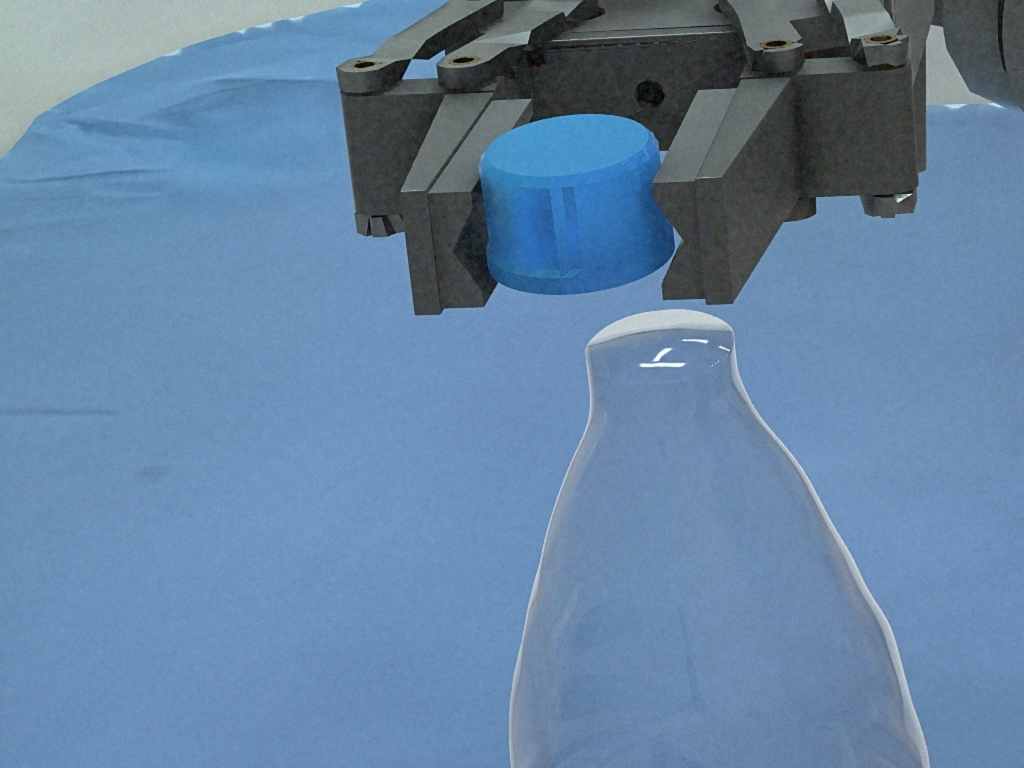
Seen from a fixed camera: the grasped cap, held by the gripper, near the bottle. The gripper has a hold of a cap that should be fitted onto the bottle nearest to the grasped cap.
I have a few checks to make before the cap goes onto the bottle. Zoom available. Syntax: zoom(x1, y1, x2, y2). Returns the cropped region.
zoom(260, 70, 800, 610)
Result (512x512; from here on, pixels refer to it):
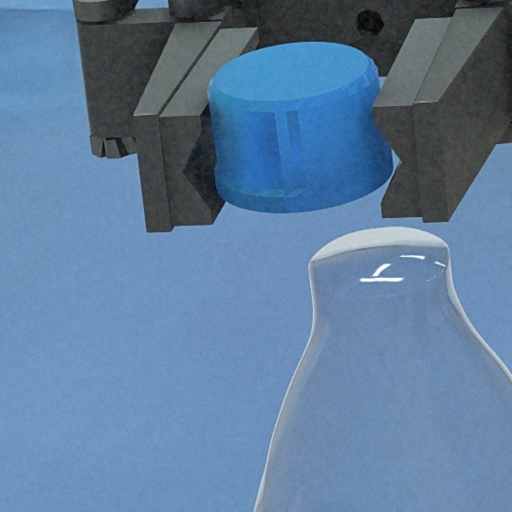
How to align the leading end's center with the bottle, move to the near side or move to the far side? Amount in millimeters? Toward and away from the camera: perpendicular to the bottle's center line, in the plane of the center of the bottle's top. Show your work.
Leading end at [304, 176], bottle at [378, 260]
Gap along the axis ≈ 14.9 mm
Pushed straight on, it lands at [315, 247]
Its miss has a component of 21.1 px to the far side
Scale that way ≈ 2.5 px/mm
Offset = 21.1 / 2.5 = 8.4 mm
Answer: Near side, 8.4 mm
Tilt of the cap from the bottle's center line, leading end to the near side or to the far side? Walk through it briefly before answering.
If it were straight, the cap would be seen about 64° from end-on
It's seen about 67° from end-on
Its top leans 67 - 64 = 3° to the far side, so its leading end points to the near side
Answer: Near side
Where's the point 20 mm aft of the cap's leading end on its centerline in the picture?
[292, 75]
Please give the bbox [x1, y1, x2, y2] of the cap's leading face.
[216, 140, 393, 213]
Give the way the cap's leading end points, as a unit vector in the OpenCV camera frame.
[0.13, 0.90, 0.42]
